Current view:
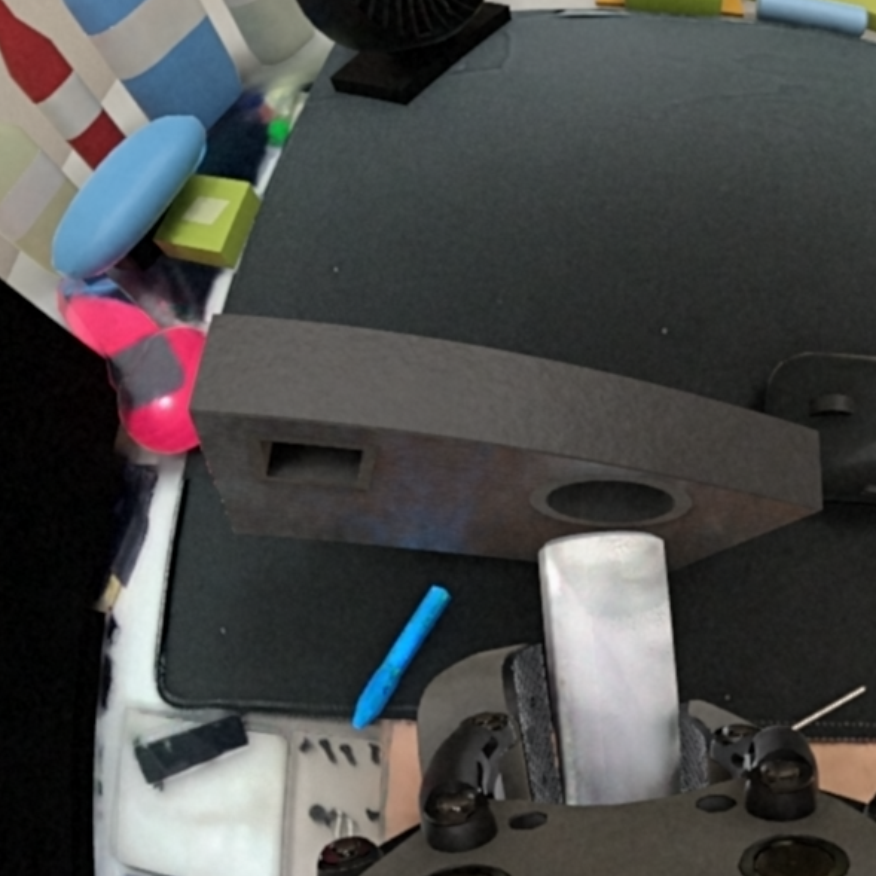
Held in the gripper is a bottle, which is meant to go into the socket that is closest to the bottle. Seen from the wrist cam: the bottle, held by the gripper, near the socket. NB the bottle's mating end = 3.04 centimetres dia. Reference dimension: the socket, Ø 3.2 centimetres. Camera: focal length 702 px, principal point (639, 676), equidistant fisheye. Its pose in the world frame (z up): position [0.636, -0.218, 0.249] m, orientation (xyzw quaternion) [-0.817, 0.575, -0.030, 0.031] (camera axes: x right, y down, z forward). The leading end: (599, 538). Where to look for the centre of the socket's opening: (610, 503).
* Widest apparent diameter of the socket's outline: 131 px
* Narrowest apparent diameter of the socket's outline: 43 px
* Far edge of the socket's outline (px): (609, 522)
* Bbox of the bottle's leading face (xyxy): [542, 526, 657, 549]
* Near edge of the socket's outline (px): (611, 479)
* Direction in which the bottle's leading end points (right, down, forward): [-0.09, -1.00, -0.02]
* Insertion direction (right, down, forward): [0.02, -1.00, 0.08]
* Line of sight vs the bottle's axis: 80°
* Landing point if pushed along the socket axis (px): (601, 505)

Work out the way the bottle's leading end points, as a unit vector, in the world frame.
[0.90, 0.42, 0.10]

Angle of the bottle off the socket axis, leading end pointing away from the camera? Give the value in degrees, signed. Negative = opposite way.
-6

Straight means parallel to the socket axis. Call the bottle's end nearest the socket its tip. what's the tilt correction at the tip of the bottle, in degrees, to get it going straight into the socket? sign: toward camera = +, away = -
-6°

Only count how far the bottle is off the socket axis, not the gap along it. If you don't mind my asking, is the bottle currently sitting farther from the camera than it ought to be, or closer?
farther

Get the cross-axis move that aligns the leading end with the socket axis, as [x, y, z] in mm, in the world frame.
[0.8, -2.3, 1.7]

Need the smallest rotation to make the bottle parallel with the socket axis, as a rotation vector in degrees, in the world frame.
[-2, 6, -6]

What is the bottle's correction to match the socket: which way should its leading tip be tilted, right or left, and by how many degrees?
Right, 7 degrees

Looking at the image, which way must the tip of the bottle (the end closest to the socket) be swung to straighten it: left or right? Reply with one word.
right

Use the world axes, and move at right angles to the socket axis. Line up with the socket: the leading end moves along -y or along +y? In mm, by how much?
-y, 2.3 mm
